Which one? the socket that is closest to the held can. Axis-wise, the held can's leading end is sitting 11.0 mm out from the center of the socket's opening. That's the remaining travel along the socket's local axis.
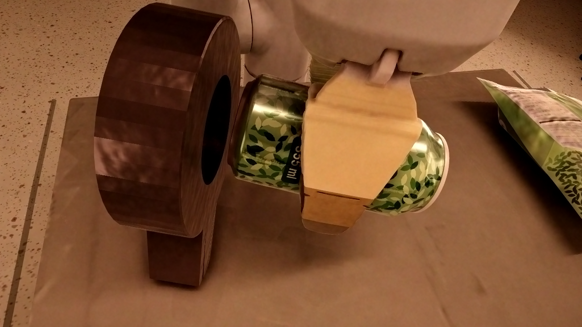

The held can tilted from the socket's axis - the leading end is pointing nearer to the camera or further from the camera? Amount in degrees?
4° nearer
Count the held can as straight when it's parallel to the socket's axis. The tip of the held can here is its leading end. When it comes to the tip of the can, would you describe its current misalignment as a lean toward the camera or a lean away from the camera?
Toward
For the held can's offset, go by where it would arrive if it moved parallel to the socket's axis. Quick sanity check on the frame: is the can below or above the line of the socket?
Above
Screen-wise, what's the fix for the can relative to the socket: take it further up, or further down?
Take it further down on the screen.
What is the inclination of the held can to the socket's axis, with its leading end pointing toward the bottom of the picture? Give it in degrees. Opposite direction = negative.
-4
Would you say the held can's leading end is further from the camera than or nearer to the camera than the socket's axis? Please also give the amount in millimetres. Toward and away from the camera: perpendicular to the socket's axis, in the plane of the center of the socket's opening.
Unclear from this view: somewhere between 11 mm nearer and 2 mm further. I'd look again from closer, or from another side.
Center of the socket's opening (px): x=218, y=131
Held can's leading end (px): x=237, y=123
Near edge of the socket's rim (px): x=204, y=129
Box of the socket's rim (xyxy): [201, 75, 231, 184]
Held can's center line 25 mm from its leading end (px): x=277, y=133
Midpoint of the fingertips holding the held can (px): x=329, y=175
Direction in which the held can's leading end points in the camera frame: [-0.96, -0.25, -0.11]
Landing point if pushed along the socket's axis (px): x=219, y=119
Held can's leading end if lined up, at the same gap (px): x=236, y=134
